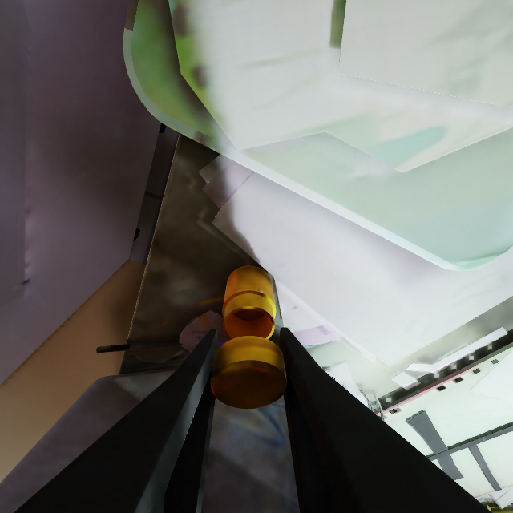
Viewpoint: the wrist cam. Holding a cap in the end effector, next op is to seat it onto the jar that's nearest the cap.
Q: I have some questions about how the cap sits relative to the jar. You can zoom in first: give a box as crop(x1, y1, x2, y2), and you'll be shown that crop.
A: crop(140, 270, 290, 420)
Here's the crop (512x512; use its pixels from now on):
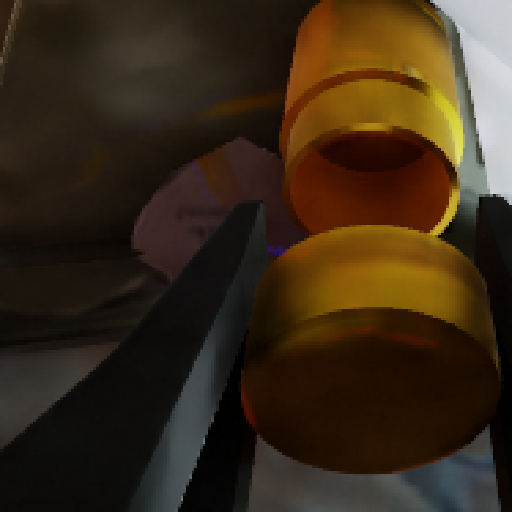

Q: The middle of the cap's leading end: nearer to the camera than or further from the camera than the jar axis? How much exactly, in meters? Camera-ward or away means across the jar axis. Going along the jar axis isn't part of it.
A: 0.0024 m further

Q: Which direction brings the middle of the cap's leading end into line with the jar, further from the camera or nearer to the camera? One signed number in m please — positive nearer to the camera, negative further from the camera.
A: 0.0024
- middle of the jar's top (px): (371, 194)
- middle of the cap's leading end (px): (371, 312)
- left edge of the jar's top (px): (281, 193)
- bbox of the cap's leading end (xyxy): [252, 224, 489, 389]
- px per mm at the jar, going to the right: 7.2
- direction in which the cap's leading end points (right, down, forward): [-0.03, -0.45, 0.89]
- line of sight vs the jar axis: 43 degrees
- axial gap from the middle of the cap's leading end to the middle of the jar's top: 0.0174 m
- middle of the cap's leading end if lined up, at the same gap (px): (369, 298)
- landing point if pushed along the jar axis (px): (372, 207)
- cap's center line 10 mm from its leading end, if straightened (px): (370, 389)
